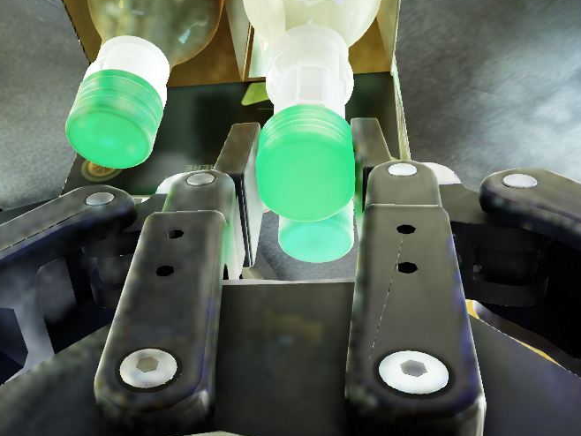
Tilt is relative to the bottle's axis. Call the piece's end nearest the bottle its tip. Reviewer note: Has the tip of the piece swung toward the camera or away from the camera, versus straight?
The tip has swung 17° away from the camera.

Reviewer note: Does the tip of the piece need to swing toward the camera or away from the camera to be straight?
The tip needs to swing 17° toward the camera.
